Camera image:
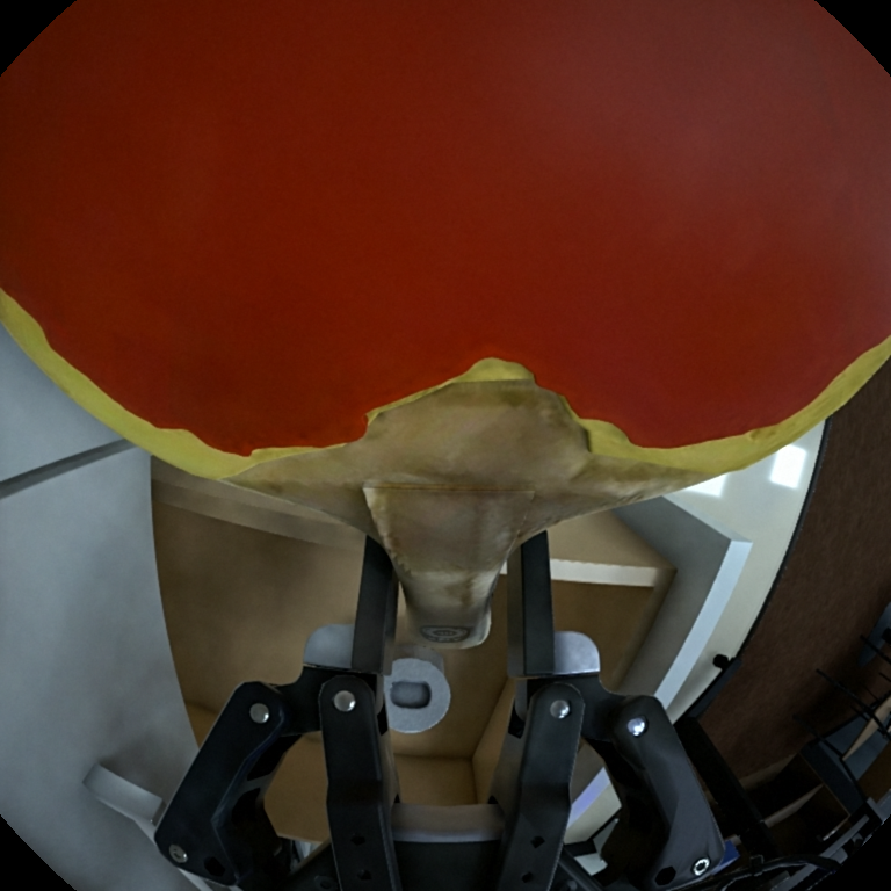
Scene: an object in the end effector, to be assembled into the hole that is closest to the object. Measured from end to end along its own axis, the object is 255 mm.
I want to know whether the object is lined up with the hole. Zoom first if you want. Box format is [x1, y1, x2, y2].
[230, 310, 630, 710]
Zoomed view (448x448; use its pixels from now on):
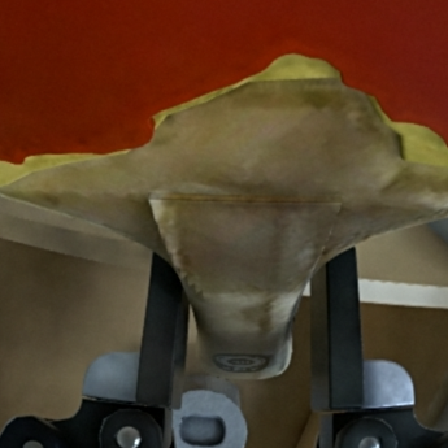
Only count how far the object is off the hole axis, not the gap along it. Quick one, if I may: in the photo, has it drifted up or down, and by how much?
Up, 2 mm
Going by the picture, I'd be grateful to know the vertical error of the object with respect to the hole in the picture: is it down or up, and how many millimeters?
Up, 2 mm
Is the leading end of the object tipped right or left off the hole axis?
Right
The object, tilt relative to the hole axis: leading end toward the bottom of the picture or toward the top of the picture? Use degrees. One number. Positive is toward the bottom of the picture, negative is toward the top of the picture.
-6
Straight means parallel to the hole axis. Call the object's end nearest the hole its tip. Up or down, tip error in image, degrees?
Up 6°
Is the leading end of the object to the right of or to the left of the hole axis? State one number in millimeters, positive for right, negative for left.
4
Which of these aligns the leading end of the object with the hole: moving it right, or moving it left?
Left
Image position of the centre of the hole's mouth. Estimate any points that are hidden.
(202, 430)
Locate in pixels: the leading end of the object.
(243, 346)
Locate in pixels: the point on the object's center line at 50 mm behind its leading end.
(249, 299)
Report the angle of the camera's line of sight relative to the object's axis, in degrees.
14°
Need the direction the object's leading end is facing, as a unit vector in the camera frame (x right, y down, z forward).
[-0.02, 0.62, 0.78]
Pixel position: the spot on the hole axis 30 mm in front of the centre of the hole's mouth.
(205, 424)
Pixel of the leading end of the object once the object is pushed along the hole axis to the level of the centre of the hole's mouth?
(207, 427)
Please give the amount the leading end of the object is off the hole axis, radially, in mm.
4 mm
